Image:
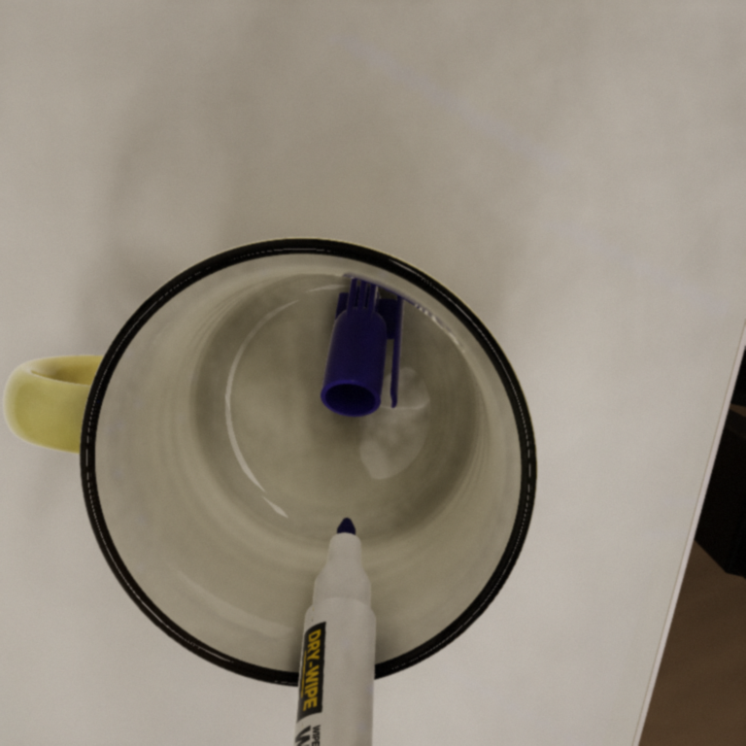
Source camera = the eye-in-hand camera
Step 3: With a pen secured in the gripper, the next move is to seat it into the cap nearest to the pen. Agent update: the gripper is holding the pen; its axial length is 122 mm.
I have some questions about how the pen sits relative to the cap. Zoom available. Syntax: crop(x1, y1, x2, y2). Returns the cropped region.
crop(170, 320, 510, 660)
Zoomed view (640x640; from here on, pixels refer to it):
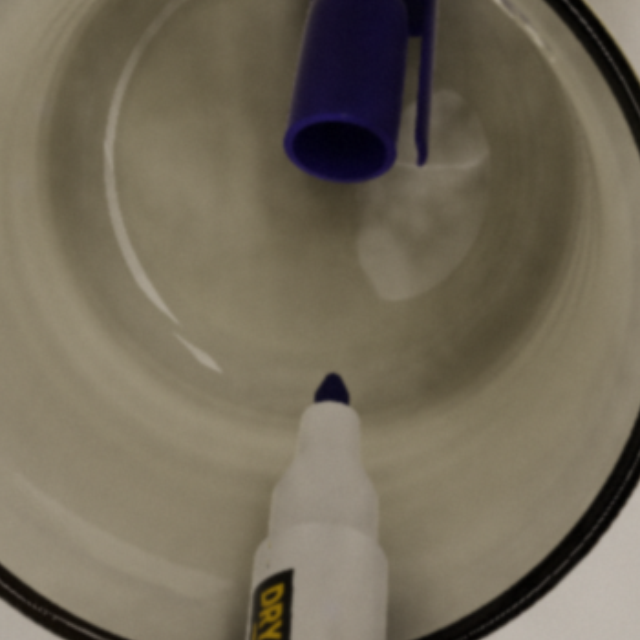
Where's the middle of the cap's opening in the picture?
(339, 150)
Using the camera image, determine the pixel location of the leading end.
(333, 375)
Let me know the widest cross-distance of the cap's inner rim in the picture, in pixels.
96 px
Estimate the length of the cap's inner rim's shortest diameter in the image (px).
57 px
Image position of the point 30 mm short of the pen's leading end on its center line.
(320, 575)
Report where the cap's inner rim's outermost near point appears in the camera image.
(343, 121)
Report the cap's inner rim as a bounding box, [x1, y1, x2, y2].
[292, 120, 387, 179]
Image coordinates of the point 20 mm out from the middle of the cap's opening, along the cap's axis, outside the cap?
(322, 272)
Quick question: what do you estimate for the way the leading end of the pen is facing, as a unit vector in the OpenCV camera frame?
[0.02, -0.61, 0.79]
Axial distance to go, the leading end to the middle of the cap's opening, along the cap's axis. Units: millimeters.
32.9 mm
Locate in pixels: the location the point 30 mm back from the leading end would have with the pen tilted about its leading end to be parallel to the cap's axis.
(303, 605)
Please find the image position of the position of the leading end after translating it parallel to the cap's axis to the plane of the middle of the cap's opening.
(360, 166)
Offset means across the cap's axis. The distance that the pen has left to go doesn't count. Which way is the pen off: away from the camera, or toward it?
away
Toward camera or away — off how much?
3.1 mm away from the camera.
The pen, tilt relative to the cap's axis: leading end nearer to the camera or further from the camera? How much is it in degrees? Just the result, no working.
Further, 14°
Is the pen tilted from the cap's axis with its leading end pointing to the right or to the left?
Left
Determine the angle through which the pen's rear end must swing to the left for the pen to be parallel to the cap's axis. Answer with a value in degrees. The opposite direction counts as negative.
3
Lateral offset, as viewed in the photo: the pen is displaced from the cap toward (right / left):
Right
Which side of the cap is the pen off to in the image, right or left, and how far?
Right, 3.2 mm
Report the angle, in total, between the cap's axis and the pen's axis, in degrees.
14°
